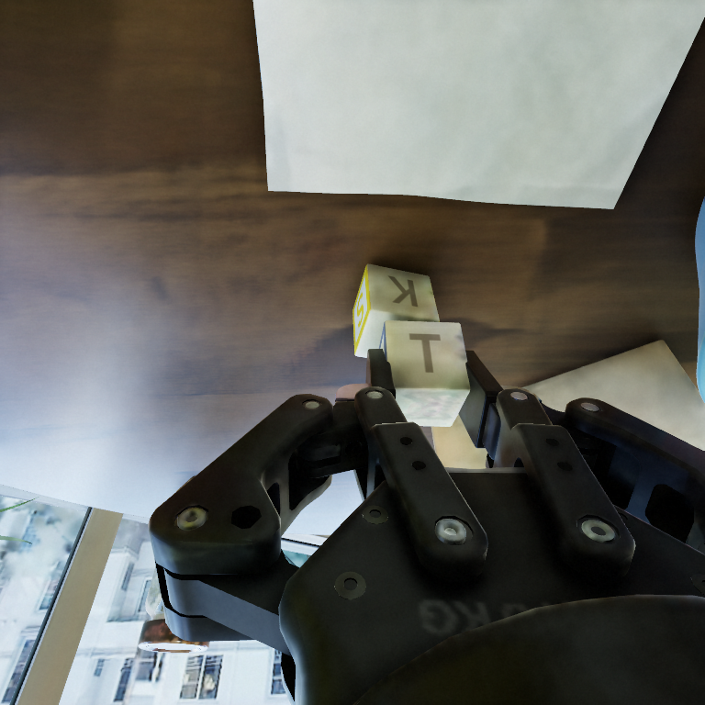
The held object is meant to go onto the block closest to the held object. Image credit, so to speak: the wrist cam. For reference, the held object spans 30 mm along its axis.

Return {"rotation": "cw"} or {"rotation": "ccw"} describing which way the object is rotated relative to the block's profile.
{"rotation": "ccw"}
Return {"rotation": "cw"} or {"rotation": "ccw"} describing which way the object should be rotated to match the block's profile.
{"rotation": "cw"}
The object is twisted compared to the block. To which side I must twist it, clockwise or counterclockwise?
Clockwise
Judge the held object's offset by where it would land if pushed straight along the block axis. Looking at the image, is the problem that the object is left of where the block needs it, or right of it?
It's right of it.
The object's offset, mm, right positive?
7.9 mm
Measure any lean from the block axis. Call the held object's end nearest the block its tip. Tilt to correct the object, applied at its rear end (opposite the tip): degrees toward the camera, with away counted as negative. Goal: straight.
6°
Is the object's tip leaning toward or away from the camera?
It's leaning toward the camera.
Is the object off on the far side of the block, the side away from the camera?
Yes
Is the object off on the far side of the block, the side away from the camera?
Yes
